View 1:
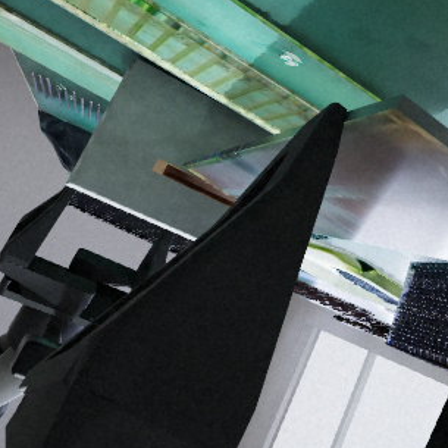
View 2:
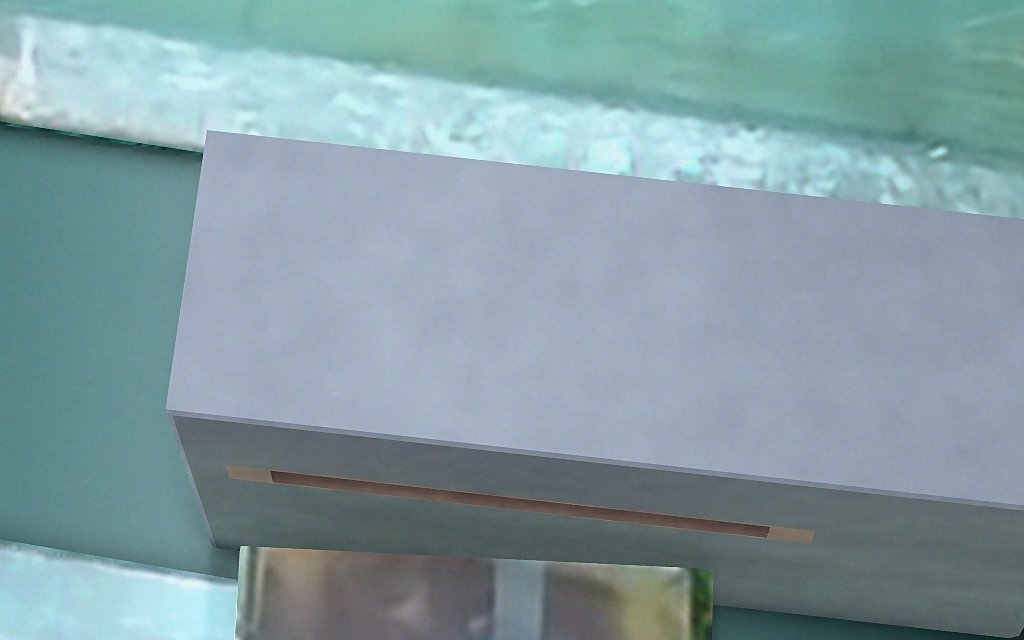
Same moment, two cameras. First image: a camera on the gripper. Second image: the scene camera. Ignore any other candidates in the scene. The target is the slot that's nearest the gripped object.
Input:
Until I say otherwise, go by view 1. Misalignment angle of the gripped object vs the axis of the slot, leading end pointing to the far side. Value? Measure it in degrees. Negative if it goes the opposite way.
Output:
5
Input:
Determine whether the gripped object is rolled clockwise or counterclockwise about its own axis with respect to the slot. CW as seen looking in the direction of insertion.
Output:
clockwise
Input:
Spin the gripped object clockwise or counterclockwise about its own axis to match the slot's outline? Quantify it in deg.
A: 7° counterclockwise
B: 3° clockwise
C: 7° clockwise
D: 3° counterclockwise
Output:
A
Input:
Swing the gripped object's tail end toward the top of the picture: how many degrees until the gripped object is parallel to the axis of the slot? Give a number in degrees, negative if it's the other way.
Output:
1
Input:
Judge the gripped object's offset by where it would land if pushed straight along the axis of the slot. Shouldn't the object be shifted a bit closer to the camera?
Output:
Yes
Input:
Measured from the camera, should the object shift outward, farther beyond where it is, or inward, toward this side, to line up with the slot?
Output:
Inward
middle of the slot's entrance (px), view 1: (220, 195)
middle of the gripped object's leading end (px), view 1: (233, 195)
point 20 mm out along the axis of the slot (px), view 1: (230, 195)
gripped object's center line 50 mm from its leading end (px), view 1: (254, 196)
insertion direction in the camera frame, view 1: [-0.47, 0.06, 0.88]
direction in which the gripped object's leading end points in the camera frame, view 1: [-0.38, 0.05, 0.92]
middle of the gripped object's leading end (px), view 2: (477, 556)
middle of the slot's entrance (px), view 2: (519, 504)
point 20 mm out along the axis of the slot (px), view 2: (503, 637)
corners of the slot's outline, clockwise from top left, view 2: (270, 470), (769, 526), (767, 537), (273, 482)
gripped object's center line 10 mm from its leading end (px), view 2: (474, 621)
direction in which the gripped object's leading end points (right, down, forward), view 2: [0.04, -0.94, 0.34]
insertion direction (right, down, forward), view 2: [0.12, -0.95, 0.29]
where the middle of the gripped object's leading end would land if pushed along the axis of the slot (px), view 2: (483, 504)
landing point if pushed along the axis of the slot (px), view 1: (229, 195)
